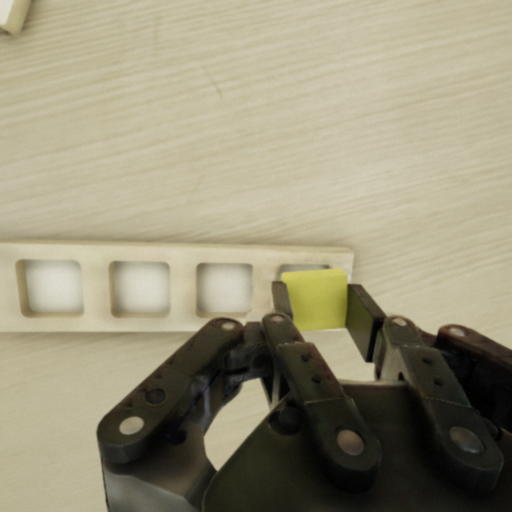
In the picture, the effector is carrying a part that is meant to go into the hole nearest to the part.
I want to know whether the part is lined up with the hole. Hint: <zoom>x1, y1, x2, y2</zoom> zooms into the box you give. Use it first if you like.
<zoom>230, 210, 370, 350</zoom>
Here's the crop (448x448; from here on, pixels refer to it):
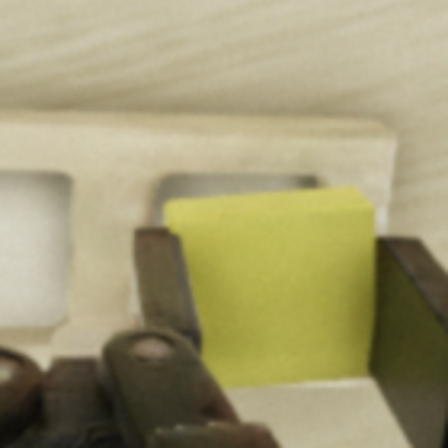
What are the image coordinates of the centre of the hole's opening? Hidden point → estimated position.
(238, 261)
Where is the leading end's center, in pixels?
(262, 275)
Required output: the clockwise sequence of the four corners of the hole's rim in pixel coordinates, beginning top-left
(156, 171), (334, 175), (316, 346), (145, 345)
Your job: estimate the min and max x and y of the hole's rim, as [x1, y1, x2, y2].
[145, 171, 334, 346]
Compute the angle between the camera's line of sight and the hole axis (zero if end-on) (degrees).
24 degrees
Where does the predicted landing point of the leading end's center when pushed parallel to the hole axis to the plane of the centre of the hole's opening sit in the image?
(218, 218)
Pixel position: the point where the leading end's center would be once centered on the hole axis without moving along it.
(286, 325)
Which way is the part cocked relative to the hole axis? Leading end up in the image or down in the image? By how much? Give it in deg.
Up, 2 degrees
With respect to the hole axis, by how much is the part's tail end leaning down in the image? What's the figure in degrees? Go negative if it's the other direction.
+2
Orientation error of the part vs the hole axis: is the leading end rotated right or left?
Right
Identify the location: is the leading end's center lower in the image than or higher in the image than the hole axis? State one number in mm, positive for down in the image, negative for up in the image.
-9.0
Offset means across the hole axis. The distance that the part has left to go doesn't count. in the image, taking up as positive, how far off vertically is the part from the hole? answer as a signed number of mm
+9.0 mm
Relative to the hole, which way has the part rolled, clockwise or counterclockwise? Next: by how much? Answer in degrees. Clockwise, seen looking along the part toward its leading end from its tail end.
Counterclockwise, 7 degrees
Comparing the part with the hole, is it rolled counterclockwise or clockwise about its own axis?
Counterclockwise
